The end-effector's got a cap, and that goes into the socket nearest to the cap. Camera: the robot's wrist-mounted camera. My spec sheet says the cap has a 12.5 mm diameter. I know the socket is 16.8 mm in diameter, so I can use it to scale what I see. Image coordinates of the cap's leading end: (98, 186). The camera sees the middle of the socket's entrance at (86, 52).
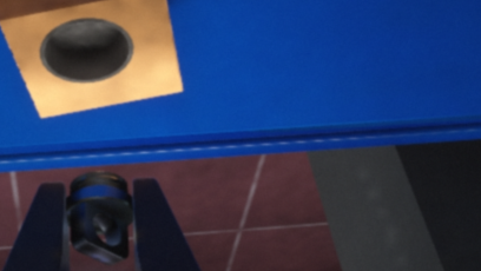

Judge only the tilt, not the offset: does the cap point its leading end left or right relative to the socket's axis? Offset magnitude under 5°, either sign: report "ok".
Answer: ok
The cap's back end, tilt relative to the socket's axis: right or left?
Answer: left
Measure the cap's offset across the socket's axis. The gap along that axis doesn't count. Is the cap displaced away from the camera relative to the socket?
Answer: Yes
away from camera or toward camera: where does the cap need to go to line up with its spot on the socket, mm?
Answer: toward camera, 1.9 mm
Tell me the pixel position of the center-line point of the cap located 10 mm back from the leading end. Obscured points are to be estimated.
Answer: (100, 236)
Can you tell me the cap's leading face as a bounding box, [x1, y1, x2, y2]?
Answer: [69, 169, 127, 201]
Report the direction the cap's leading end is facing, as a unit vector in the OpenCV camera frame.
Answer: [-0.05, -0.79, 0.61]
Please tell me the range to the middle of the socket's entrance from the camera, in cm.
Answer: 15.1 cm
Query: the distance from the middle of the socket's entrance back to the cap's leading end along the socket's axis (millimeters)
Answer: 30.6 mm
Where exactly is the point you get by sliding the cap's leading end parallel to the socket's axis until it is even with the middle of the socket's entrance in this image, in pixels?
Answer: (87, 58)
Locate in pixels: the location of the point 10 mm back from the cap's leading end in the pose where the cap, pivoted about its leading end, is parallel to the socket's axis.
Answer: (103, 235)
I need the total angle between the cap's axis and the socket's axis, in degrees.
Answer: 3°
